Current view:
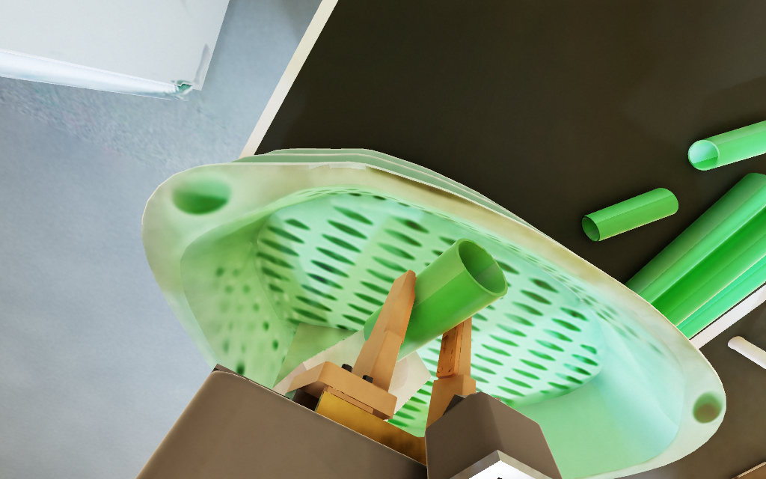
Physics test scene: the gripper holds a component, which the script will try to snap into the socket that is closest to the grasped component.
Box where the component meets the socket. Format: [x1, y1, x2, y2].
[300, 210, 520, 430]
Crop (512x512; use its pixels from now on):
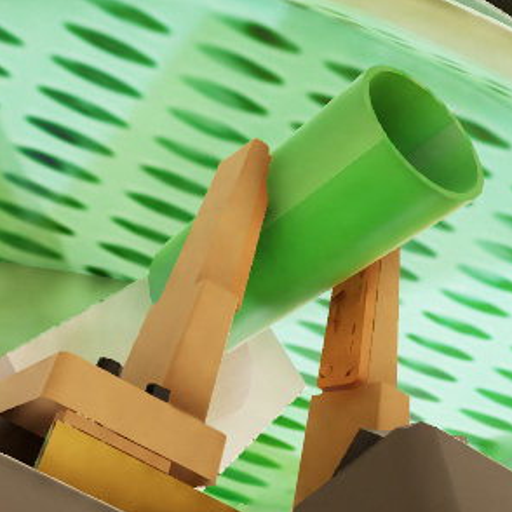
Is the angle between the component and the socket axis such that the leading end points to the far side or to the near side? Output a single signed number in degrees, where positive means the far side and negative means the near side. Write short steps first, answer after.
If it were straight, the component would be seen about 42° from end-on
It's seen about 43° from end-on
Its tail end leans 43 - 42 = 1° to the far side, so its leading end points to the near side
Answer: -1
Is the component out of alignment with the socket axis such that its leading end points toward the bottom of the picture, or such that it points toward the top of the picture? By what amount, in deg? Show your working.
Leading end at (200, 294)
50 mm back along its center line: (332, 196)
If it were straight, that would be at (333, 200)
The difference has a component of 4.3 px toward the top of the picture
At about 4.96 px/mm, that's 4.3 / 4.96 = 0.9 mm
Its tail end leans asin(0.9 / 50) = 1° that way, so its leading end points toward the bottom of the picture
Answer: down, 1 degree
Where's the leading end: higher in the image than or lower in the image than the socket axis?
higher
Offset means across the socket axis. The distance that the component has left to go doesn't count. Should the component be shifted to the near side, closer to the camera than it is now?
No
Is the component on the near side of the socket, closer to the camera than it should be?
Yes
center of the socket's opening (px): (202, 353)
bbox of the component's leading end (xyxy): [148, 238, 248, 356]
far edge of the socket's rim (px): (239, 327)
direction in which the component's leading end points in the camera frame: [-0.55, 0.60, 0.58]
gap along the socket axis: 15.2 mm
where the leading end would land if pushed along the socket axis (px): (168, 316)
